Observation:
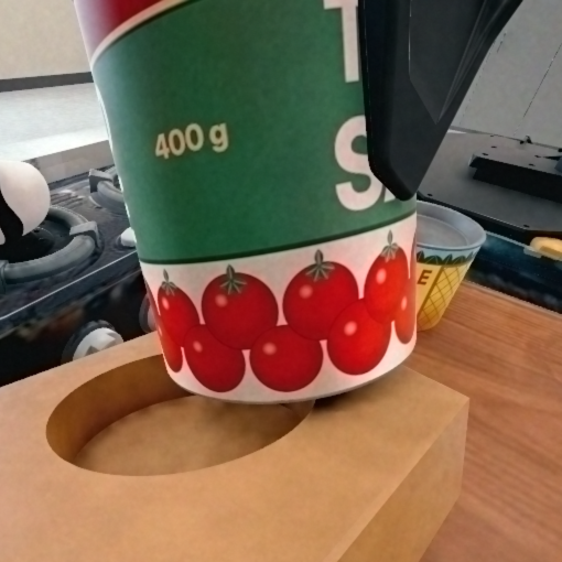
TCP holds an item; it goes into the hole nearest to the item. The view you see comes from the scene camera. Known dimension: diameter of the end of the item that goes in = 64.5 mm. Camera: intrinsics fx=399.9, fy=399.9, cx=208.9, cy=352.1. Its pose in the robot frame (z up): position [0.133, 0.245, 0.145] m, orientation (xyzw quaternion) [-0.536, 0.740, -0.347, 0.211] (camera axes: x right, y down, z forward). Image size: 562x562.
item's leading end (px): x=283, y=343
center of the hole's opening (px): x=182, y=392
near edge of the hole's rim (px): x=167, y=474
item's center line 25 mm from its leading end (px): x=271, y=251
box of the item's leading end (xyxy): [167, 304, 415, 405]
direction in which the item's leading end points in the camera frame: [0.19, 0.91, 0.37]
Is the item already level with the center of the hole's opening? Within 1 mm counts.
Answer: no
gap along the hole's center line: 6.5 mm
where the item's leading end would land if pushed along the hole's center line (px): x=284, y=365
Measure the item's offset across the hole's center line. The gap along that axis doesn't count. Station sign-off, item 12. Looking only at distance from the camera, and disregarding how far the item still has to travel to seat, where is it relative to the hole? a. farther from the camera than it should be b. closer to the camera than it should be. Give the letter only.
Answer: a
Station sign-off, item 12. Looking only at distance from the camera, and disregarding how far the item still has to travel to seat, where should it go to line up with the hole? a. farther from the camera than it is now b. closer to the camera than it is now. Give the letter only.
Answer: b
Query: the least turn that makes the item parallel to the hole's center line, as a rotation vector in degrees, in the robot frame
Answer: [3, 1, -2]
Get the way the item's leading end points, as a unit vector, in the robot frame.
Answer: [-0.40, -0.11, -0.91]
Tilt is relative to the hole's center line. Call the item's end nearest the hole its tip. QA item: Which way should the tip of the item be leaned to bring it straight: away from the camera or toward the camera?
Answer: The tip should be leaned 2° toward the camera.
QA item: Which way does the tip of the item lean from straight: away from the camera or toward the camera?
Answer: The tip leans 2° away from the camera.
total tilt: 4 degrees
